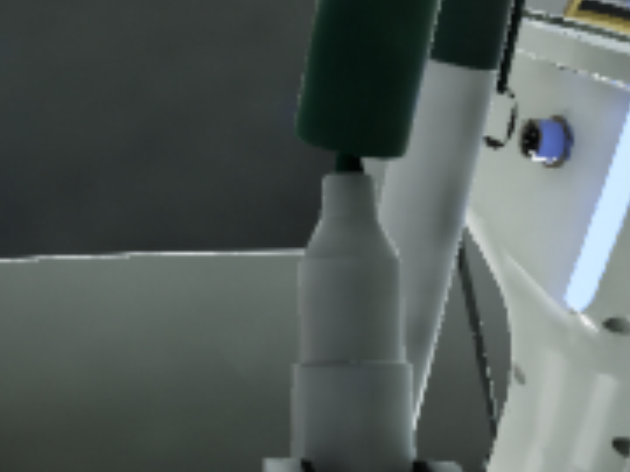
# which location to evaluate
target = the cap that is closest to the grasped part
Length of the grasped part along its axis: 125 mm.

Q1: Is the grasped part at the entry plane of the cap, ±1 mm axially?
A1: yes
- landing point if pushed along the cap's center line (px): [349, 143]

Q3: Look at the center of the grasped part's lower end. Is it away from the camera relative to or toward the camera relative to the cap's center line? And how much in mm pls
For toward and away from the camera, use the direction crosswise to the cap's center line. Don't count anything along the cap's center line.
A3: Can't tell exactly from this view: probably between 4 mm toward and 8 mm away. I'd look again from closer, or from another side.
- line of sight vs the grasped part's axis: 79°
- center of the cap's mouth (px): [349, 144]

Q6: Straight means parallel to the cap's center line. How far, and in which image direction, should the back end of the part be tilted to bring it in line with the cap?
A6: 12° to the left
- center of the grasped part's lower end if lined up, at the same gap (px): [348, 148]
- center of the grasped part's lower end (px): [348, 148]

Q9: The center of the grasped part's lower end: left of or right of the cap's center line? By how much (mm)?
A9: 0 mm
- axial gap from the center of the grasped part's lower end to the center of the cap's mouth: 1 mm
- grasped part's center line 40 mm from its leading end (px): [354, 436]

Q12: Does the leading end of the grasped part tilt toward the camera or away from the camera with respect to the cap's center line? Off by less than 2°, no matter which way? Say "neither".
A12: away

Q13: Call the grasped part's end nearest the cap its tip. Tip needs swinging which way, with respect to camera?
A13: Toward the camera.
